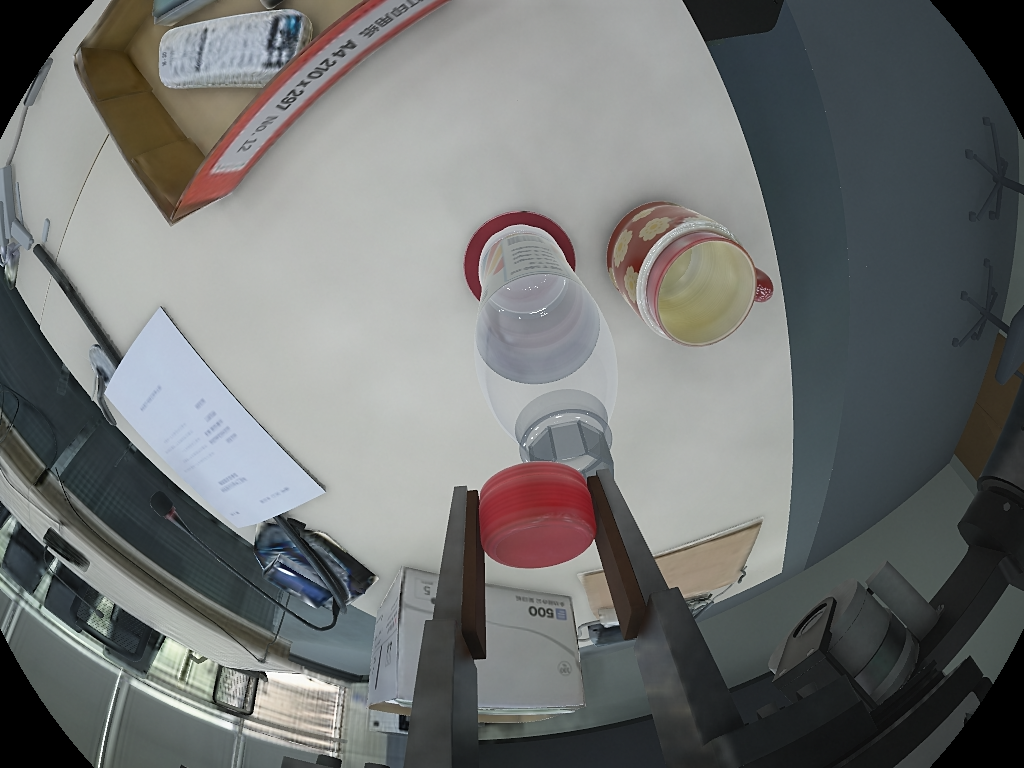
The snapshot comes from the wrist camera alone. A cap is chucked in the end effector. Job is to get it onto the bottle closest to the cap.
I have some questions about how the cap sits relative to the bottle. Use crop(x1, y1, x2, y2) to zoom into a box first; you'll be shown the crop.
crop(360, 360, 640, 640)
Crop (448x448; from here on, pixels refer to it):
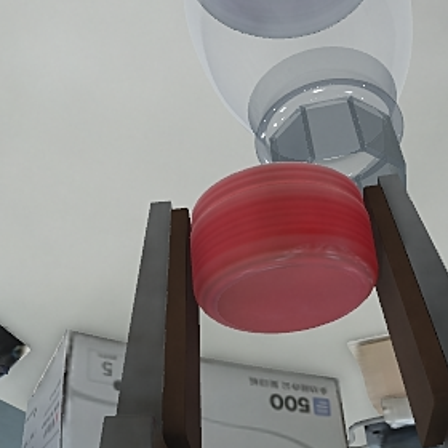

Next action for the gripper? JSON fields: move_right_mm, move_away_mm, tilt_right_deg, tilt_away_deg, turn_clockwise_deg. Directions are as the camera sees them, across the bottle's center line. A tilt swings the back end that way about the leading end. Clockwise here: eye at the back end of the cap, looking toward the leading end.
{"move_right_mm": 13.0, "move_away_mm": 3.8, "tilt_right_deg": 0, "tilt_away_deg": -4, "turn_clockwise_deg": 0}

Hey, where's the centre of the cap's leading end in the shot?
(277, 215)

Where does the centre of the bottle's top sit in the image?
(343, 194)

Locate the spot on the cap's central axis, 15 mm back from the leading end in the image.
(287, 285)

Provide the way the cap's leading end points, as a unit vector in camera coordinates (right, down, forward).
[-0.07, -0.62, 0.78]

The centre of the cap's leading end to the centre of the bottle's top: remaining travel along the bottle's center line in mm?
5 mm

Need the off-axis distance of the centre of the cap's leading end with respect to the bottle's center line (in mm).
13 mm
